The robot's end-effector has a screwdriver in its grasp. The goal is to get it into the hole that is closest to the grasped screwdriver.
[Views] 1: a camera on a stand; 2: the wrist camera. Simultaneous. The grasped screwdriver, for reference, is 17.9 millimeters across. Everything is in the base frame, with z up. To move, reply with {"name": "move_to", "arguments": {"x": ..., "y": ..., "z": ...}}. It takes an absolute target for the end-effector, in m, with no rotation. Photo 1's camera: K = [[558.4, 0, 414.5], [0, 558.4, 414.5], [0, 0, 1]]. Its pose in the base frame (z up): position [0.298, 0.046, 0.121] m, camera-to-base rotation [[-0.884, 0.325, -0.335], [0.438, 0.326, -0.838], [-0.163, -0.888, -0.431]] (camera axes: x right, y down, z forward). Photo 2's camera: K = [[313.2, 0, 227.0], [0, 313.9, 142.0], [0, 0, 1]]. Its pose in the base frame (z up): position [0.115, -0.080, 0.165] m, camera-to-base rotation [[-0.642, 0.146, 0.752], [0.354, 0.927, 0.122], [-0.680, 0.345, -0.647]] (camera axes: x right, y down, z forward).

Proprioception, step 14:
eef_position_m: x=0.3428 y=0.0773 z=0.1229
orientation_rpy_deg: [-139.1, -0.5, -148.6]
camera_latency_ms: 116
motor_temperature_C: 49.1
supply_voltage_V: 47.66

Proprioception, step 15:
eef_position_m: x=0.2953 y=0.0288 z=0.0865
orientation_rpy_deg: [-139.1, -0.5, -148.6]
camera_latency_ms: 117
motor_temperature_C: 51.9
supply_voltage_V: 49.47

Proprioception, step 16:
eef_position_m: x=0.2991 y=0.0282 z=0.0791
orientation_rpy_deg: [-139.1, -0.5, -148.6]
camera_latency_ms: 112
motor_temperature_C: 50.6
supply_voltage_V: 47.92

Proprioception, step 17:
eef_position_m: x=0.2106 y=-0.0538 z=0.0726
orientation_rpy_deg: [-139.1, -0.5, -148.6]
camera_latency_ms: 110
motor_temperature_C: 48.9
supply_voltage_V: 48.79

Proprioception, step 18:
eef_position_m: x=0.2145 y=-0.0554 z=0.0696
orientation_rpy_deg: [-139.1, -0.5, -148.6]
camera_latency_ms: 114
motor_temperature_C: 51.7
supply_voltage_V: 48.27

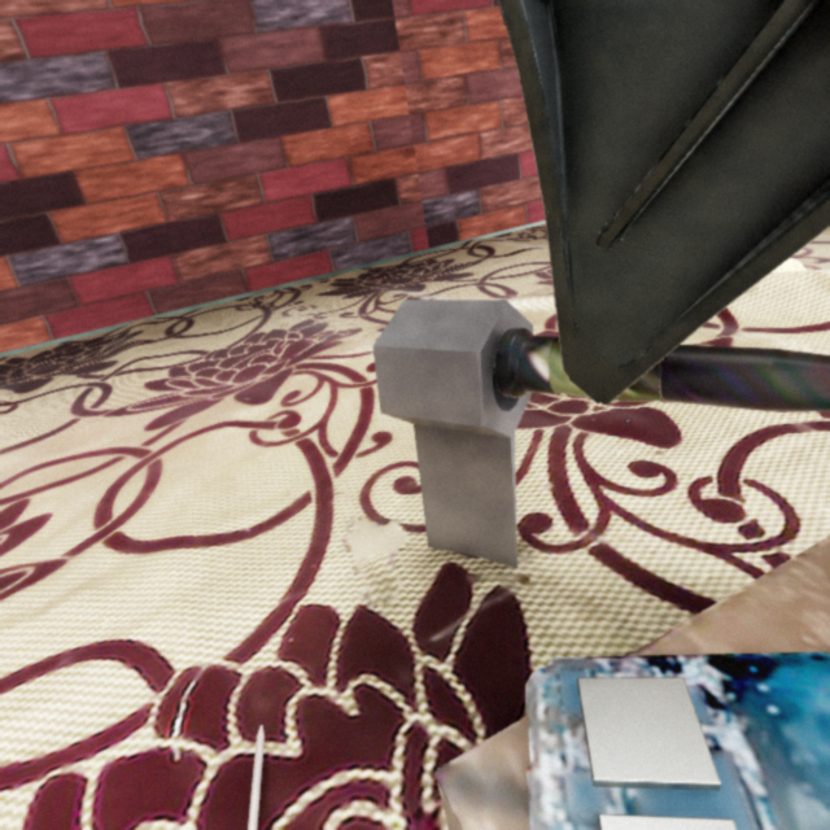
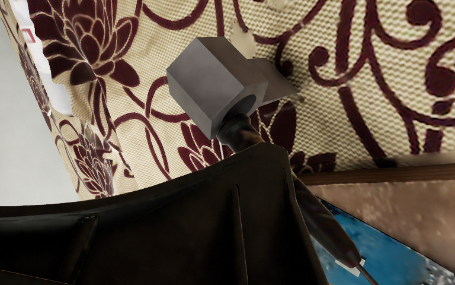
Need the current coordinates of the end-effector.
x=0.2145 y=-0.0554 z=0.0696

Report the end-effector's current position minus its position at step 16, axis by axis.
x=-0.0846 y=-0.0836 z=-0.0095

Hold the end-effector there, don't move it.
{"name": "move_to", "arguments": {"x": 0.2145, "y": -0.0554, "z": 0.0696}}
